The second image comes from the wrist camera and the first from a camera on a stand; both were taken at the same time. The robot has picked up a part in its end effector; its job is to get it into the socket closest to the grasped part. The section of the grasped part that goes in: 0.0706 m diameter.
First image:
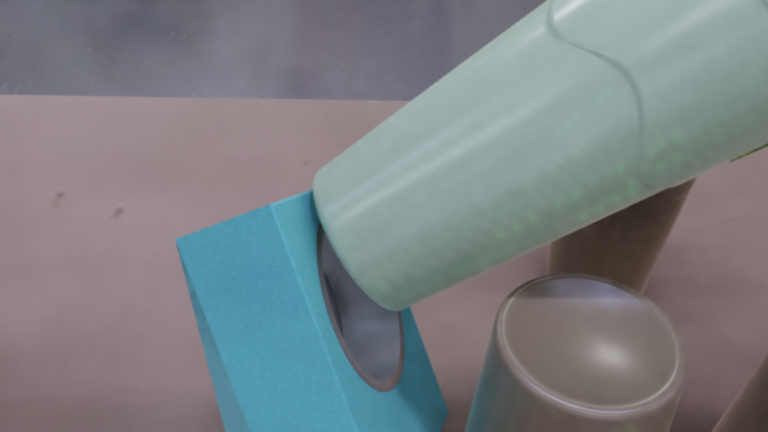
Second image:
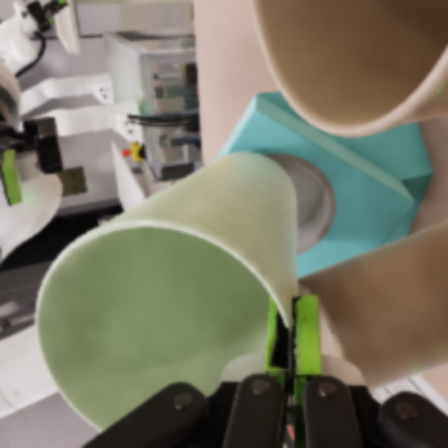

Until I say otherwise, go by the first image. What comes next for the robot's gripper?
Swing the part's rear end 11° toward the bottom of the picture, pivoting on its leading end. Shift the part 23 mm toward the bottom of the picture and 5 mm away from the viewer. Then slide it straight in.

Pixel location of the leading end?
[359, 240]

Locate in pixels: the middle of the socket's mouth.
[364, 295]

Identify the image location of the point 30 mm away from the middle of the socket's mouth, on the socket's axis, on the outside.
[430, 275]

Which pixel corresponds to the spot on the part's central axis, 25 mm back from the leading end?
[409, 210]

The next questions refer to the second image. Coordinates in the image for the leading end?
[246, 200]

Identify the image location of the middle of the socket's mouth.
[277, 208]

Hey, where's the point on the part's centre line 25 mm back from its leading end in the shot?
[239, 212]

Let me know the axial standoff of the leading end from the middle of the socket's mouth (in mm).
7 mm

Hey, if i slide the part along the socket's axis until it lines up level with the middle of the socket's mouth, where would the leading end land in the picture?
[246, 195]

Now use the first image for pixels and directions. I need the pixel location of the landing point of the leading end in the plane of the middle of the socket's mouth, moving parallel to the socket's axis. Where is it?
[344, 245]

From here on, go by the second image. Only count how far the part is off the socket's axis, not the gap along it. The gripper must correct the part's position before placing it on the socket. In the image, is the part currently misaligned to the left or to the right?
To the left

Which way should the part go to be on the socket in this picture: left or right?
right
